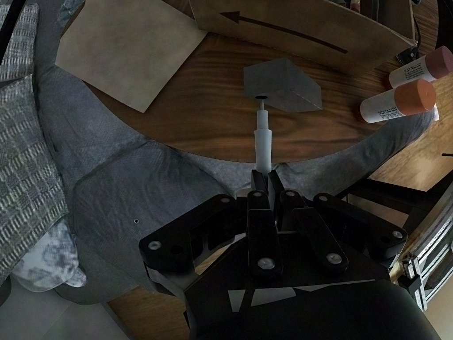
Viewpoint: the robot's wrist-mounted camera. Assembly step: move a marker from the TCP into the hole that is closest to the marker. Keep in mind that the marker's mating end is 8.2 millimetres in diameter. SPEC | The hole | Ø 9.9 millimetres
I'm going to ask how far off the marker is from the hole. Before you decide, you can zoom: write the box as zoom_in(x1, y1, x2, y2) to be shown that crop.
zoom_in(200, 50, 300, 150)
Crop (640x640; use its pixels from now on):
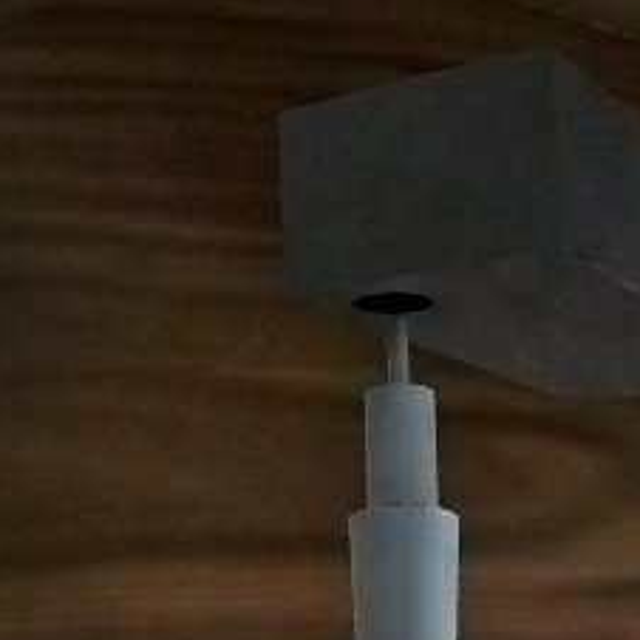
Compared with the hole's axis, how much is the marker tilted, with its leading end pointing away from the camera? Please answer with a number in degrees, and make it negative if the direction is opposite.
+6
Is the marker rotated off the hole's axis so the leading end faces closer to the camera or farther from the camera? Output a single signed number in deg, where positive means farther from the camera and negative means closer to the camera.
+6
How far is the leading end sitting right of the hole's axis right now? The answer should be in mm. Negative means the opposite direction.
+0.4
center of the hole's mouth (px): (392, 303)
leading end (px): (396, 315)
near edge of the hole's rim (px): (392, 292)
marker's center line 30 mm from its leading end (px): (403, 557)
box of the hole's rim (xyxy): [351, 292, 433, 313]
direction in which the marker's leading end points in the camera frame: [0.00, -1.00, 0.05]
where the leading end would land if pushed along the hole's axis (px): (396, 307)
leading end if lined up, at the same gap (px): (392, 311)
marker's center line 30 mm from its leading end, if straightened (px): (403, 560)
